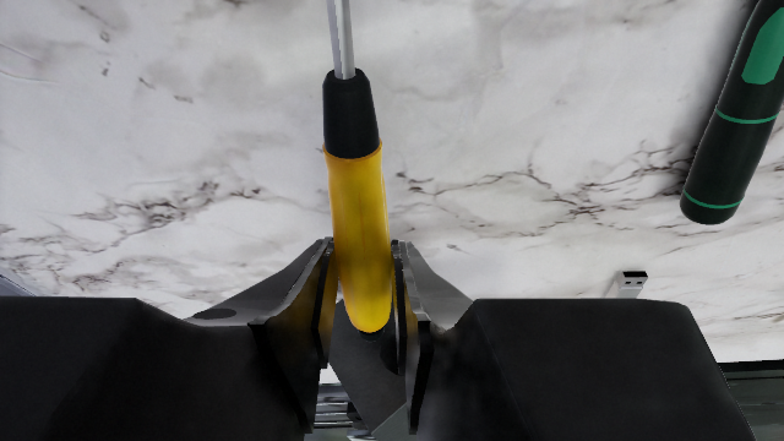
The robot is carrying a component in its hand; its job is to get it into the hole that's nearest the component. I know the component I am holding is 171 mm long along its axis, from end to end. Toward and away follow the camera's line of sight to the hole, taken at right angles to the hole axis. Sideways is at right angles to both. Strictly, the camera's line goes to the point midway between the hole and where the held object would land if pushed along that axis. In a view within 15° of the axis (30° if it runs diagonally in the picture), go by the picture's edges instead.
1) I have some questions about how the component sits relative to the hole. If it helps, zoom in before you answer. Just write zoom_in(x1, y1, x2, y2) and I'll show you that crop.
zoom_in(200, 201, 440, 441)
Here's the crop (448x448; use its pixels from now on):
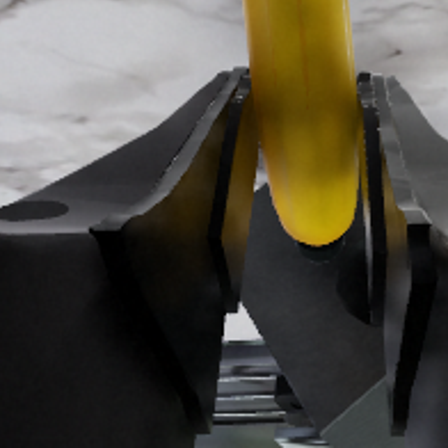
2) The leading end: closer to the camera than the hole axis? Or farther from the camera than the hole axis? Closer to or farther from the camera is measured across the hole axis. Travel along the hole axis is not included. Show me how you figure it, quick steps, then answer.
Leading end at (321, 247), hole at (383, 275)
Gap along the axis ≈ 3.2 mm
Pushed straight in, it lands at (325, 253)
Its miss has a component of 52.8 px farther from the camera
Scale that way ≈ 3.61 px/mm
Offset = 52.8 / 3.61 = 14.6 mm
Answer: farther
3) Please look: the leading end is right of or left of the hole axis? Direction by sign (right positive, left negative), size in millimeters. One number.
-8.5
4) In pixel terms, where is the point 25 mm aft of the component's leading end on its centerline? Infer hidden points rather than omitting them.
(315, 190)
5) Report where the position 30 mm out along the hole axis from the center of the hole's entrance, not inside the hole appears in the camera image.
(344, 213)
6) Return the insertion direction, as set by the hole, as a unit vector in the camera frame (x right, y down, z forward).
[0.29, 0.66, 0.69]
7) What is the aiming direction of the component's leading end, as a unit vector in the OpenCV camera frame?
[0.02, 0.71, 0.70]
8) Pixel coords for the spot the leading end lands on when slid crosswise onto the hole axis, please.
(379, 270)
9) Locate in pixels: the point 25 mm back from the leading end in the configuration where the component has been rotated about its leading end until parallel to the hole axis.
(283, 195)
